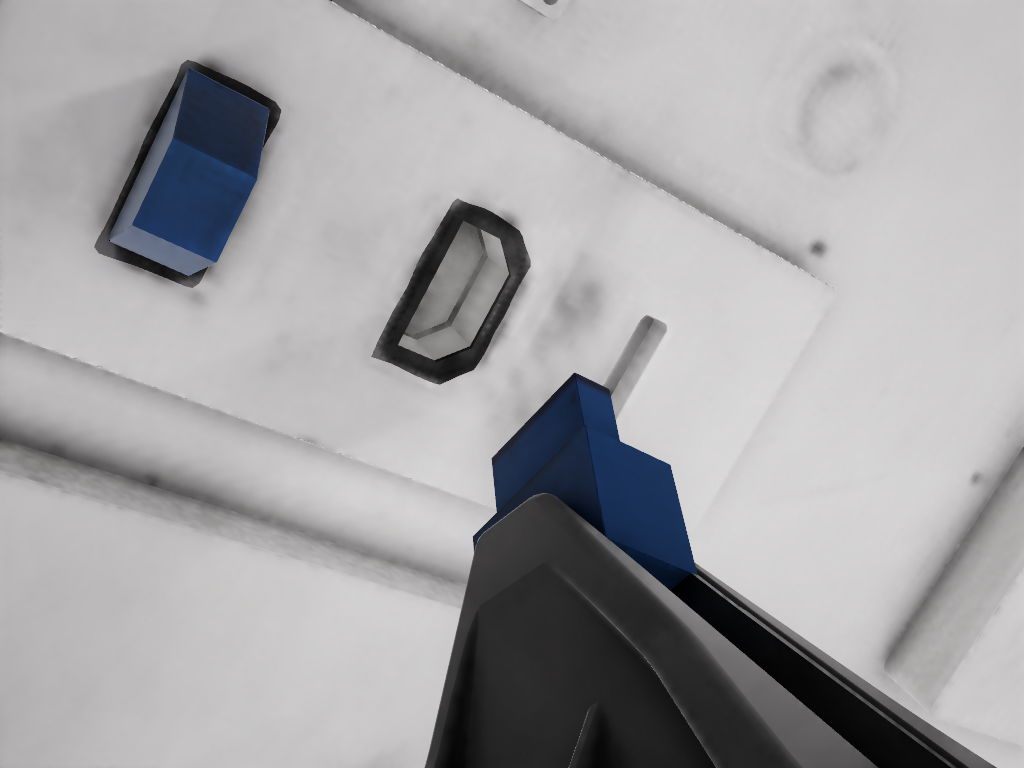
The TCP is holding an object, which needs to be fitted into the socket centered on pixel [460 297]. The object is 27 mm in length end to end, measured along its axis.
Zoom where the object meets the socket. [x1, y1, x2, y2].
[170, 150, 700, 680]
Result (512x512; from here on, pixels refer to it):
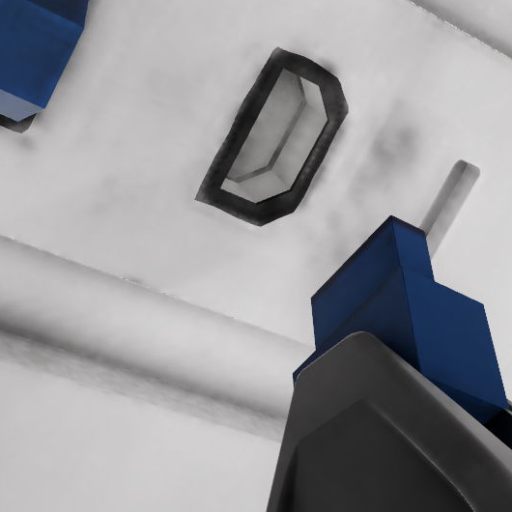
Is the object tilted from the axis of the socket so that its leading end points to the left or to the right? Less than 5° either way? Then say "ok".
right
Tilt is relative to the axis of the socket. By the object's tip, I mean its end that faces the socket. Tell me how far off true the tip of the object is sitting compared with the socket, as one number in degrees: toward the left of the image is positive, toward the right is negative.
-16°
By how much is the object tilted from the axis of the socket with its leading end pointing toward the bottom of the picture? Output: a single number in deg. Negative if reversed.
-19
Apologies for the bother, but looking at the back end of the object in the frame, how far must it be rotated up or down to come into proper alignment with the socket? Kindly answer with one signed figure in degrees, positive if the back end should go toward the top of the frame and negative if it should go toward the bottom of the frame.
+19°
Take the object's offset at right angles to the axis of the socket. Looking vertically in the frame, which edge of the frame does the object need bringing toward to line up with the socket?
The top edge
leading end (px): [375, 269]
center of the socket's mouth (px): [281, 142]
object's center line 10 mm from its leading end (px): [384, 330]
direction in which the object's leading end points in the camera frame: [-0.08, -0.68, 0.73]
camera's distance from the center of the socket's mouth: 15.4 cm
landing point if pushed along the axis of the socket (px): [313, 207]
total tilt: 25°
